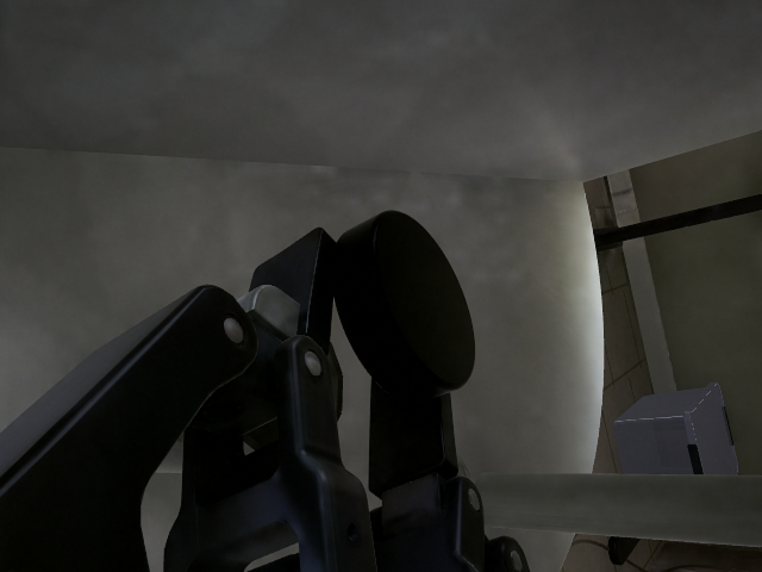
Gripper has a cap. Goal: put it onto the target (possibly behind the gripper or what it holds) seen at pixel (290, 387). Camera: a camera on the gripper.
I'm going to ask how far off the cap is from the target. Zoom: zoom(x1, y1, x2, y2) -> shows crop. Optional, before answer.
zoom(110, 140, 540, 570)
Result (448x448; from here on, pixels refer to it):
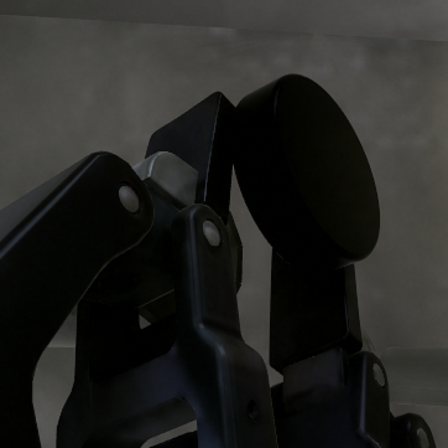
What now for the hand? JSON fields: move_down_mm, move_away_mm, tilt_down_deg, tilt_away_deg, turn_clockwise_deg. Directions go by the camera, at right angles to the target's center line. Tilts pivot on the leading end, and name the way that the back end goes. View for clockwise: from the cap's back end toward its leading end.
{"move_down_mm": 14.3, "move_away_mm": -10.4, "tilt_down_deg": 11, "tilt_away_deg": -11, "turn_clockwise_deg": 0}
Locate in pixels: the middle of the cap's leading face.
x=290, y=181
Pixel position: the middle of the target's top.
x=188, y=257
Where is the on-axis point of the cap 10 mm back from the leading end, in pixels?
x=326, y=166
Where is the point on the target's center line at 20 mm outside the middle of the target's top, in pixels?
x=245, y=251
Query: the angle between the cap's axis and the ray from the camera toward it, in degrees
62 degrees
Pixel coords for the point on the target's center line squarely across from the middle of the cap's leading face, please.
x=271, y=248
